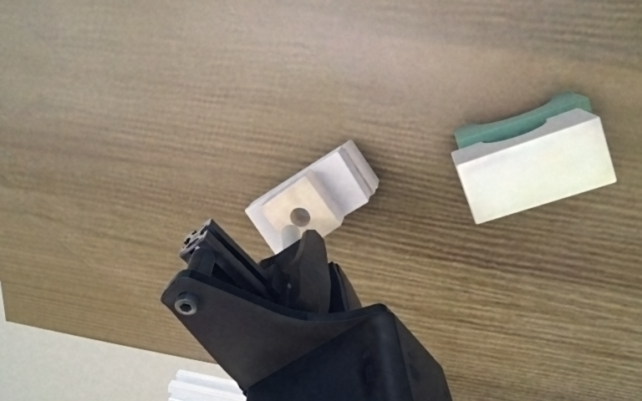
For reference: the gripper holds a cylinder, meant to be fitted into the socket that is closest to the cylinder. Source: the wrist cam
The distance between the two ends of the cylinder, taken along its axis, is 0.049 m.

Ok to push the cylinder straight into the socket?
Not yet. Swing the cylinder's rear end 17° to the left and 4° toward the top of the picture, pivoting on its leading end. Shift the cylinder 1.0 mm to the right and 1.8 mm toward the top of the picture. Then push it straight in.
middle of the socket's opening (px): (300, 217)
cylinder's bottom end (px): (290, 233)
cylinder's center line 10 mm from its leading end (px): (292, 243)
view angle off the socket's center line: 24°
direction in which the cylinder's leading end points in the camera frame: [-0.13, -0.38, 0.91]
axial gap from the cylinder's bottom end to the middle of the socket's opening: 16.0 mm
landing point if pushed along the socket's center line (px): (298, 221)
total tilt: 18°
